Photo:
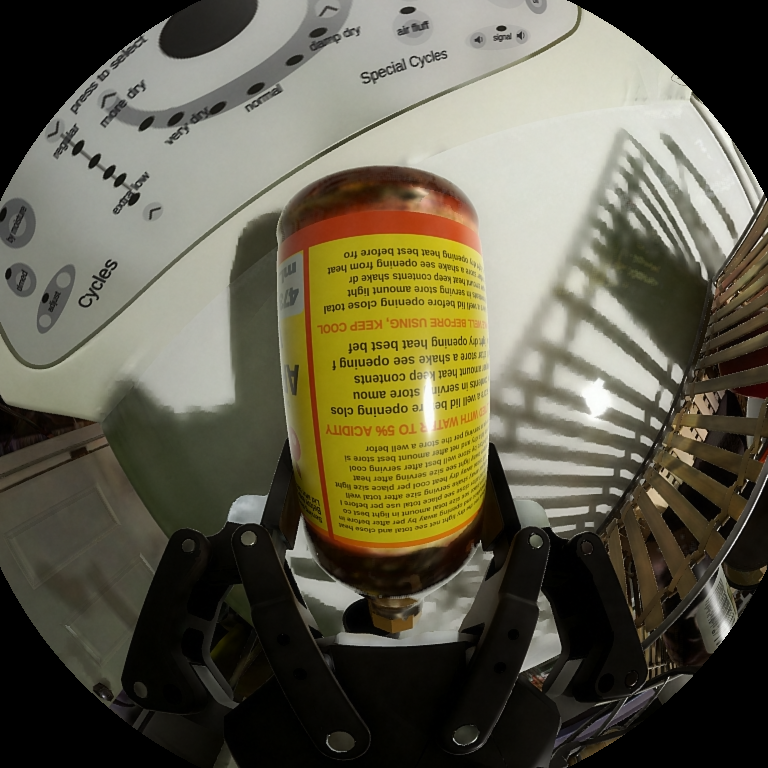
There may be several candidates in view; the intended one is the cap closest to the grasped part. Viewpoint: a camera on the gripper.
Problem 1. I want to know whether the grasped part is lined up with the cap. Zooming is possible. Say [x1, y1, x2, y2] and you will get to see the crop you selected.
[270, 470, 510, 710]
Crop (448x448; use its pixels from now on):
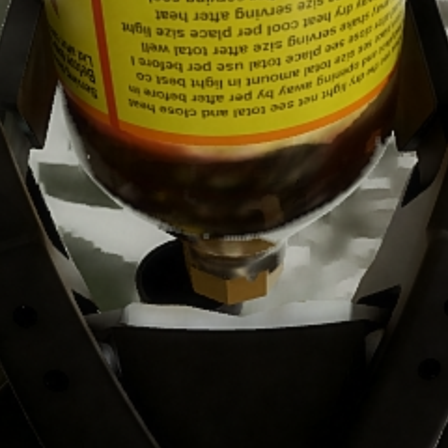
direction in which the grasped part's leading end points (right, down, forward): [0.05, 0.99, 0.13]

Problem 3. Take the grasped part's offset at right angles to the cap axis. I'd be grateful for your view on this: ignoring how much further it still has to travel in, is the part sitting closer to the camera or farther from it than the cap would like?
closer

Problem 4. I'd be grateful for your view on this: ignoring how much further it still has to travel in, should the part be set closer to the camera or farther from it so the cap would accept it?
farther
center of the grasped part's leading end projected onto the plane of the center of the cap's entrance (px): (235, 282)

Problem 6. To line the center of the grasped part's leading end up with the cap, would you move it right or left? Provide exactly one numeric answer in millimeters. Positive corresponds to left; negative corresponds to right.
12.3
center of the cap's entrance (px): (189, 273)
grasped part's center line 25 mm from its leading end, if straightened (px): (229, 211)
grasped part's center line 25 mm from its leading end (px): (230, 210)

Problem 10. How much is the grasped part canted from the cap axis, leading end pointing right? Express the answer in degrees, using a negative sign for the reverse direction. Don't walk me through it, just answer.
-1
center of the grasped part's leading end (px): (234, 269)
